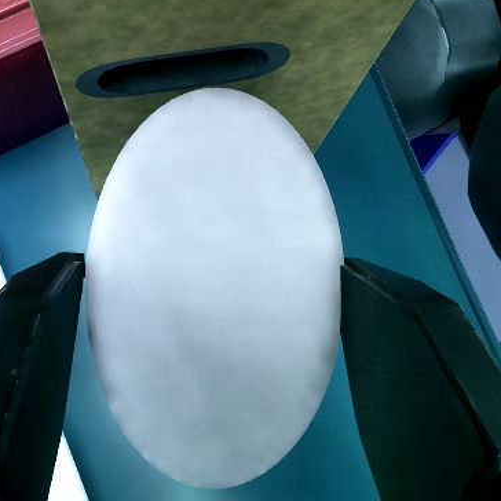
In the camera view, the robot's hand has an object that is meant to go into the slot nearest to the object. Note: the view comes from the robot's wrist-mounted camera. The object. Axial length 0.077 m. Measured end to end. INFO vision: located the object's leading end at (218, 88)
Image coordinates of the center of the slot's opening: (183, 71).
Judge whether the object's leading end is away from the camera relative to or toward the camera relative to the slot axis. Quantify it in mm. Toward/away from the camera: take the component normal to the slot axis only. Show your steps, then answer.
Leading end at (218, 88), slot at (183, 71)
Gap along the axis ≈ 6.8 mm
Pushed straight in, it lands at (212, 60)
Its miss has a component of 5.0 px toward the camera
Scale that way ≈ 2.56 px/mm
Offset = 5.0 / 2.56 = 2.0 mm
Final answer: Toward, 2.0 mm
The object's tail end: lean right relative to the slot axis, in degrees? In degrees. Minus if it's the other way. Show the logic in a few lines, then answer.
Leading end at (218, 88)
50 mm back along its center line: (213, 336)
If it were straight, that would be at (268, 332)
The difference has a component of 55.2 px left
At about 5.43 px/mm, that's 55.2 / 5.43 = 10.2 mm
Its tail end leans asin(10.2 / 50) = 12° that way, so its leading end points right
Final answer: -12
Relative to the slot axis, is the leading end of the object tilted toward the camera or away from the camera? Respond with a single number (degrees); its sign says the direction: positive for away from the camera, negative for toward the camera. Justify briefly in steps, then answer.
If it were straight, the object would be seen about 61° from end-on
It's seen about 66° from end-on
Its tail end leans 66 - 61 = 5° away from the camera, so its leading end points toward the camera
Final answer: -5
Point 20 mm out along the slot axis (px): (200, 157)
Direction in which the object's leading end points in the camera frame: [0.03, -0.98, 0.18]
